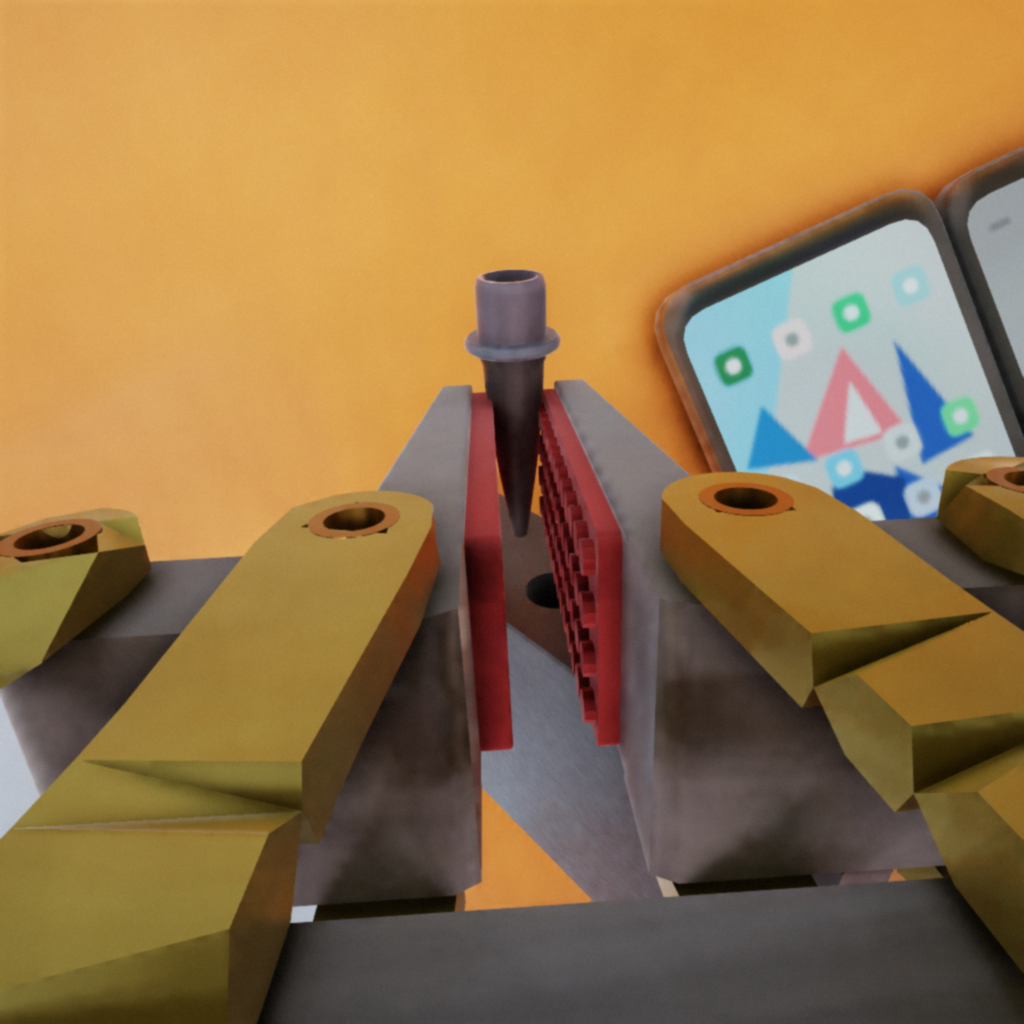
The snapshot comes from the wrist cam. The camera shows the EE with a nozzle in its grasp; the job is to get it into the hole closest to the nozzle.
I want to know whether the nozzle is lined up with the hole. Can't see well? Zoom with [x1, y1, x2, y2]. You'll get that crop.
[400, 350, 700, 650]
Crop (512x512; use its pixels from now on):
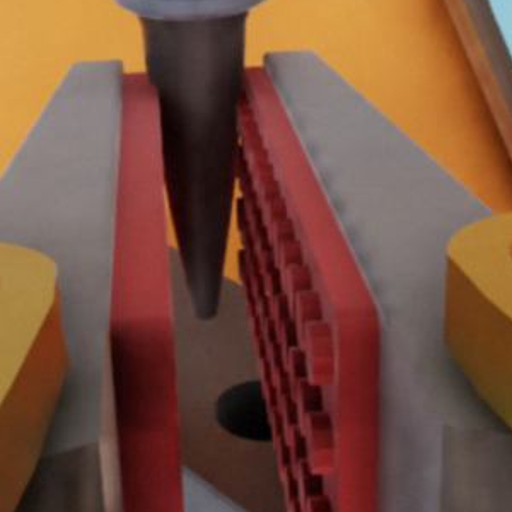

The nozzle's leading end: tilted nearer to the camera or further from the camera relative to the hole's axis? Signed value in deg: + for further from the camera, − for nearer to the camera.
0

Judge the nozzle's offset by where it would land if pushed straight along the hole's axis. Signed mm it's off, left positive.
6 mm

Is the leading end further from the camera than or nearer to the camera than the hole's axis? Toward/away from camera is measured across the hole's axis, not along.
further

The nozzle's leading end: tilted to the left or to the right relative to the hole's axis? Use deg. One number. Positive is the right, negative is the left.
1

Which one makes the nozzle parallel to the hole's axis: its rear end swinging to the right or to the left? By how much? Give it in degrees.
1° right

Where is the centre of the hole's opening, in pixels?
[264, 409]

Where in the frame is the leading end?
[205, 315]

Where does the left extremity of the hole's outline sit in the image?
[213, 409]

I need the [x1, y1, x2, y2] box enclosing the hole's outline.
[213, 380, 315, 441]

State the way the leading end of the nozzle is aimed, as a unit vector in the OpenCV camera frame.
[0.04, 0.86, 0.51]

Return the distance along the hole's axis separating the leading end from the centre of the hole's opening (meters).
0.009

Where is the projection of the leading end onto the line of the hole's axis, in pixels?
[264, 335]

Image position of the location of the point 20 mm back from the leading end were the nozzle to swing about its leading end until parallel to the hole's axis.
[200, 125]

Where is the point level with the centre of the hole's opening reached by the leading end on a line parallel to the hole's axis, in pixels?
[207, 388]

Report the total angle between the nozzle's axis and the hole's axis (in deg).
1
